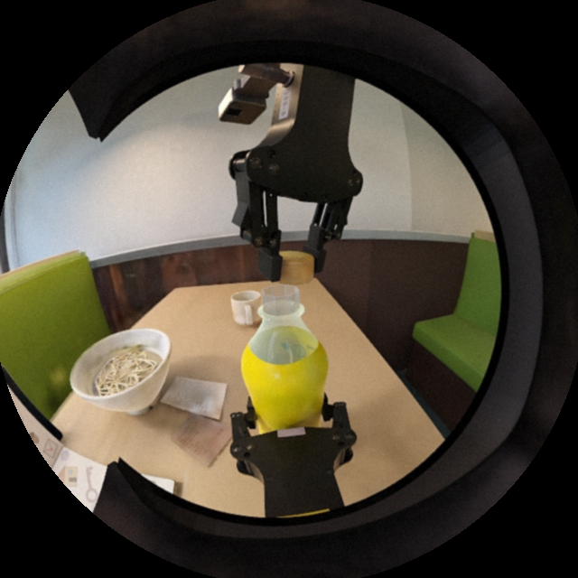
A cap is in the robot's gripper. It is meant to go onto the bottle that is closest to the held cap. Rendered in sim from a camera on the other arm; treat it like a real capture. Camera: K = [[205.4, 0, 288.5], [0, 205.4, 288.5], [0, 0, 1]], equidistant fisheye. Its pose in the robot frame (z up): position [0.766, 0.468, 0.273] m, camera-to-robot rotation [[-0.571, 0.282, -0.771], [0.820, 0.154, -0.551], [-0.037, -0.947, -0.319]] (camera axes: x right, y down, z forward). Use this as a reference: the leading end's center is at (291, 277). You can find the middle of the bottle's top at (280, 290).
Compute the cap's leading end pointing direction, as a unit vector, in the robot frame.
[-0.03, -0.11, -0.99]
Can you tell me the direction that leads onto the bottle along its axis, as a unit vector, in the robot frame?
[0.00, 0.00, -1.00]
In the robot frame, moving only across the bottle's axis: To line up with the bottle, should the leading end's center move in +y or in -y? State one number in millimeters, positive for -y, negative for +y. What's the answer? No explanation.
-2.6
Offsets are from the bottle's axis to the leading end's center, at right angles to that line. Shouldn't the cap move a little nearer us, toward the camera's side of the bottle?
Yes
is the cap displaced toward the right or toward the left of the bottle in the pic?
toward the right
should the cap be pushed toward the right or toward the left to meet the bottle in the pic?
toward the left
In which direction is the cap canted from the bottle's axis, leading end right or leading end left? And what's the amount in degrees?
Left, 4.3°
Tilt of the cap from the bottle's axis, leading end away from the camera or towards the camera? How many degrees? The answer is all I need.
Away, 5.1°
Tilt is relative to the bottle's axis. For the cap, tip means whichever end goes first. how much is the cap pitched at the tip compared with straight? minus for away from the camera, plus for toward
-5.1°
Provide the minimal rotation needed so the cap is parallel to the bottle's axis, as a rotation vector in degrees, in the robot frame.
[6, -2, 0]
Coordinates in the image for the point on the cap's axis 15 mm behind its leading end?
(292, 257)
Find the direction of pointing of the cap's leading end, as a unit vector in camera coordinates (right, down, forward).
[-0.04, 0.92, 0.40]
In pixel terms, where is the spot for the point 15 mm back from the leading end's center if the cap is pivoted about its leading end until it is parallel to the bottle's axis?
(290, 256)
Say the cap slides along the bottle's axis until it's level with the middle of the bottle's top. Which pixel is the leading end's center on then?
(291, 282)
